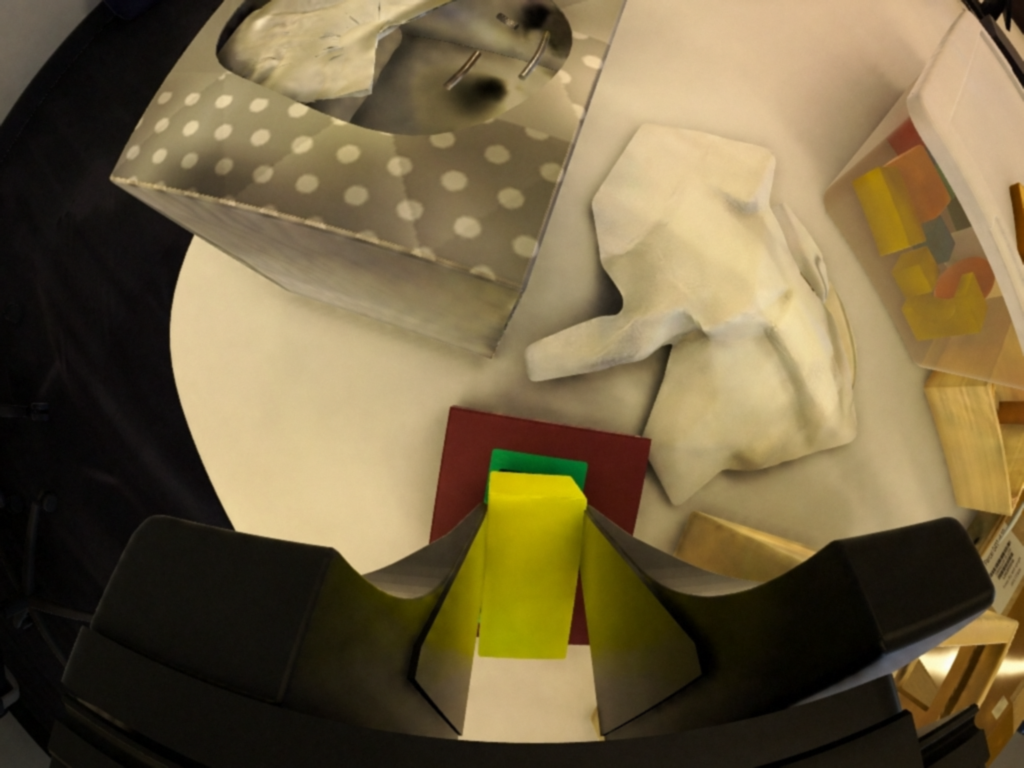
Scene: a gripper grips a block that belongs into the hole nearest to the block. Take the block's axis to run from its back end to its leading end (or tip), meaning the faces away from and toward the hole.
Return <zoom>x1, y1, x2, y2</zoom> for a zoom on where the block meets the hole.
<zoom>390, 410, 650, 670</zoom>
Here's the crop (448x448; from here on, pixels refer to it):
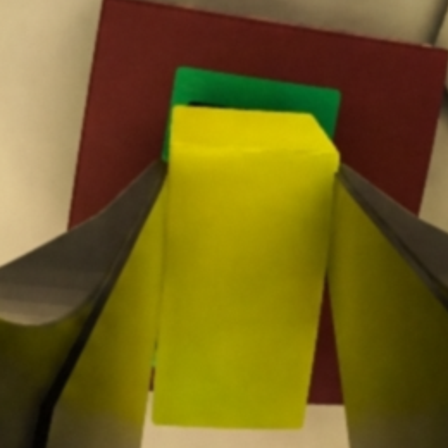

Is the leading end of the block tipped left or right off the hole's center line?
right

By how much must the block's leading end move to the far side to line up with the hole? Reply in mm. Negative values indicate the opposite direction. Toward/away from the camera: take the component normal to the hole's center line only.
4

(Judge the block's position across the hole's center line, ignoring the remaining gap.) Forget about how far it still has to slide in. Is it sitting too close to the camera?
Yes

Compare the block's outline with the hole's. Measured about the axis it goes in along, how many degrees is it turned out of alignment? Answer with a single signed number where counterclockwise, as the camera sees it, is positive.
+5.4 degrees

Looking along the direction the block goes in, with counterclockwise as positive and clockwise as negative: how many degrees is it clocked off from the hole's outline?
5.4°

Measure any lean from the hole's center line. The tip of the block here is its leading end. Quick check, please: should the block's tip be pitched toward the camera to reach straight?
No

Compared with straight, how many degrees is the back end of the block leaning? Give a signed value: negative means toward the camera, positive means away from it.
+1.5°
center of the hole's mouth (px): [232, 234]
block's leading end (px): [231, 239]
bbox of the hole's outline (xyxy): [147, 100, 320, 352]
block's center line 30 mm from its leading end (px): [241, 300]
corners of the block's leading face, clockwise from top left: [173, 104], [312, 112], [284, 355], [156, 349]
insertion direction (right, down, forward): [-0.09, 0.03, 1.00]
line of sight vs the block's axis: 22.5°
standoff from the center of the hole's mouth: 12 mm
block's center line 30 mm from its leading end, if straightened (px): [251, 292]
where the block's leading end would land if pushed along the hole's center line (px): [225, 222]
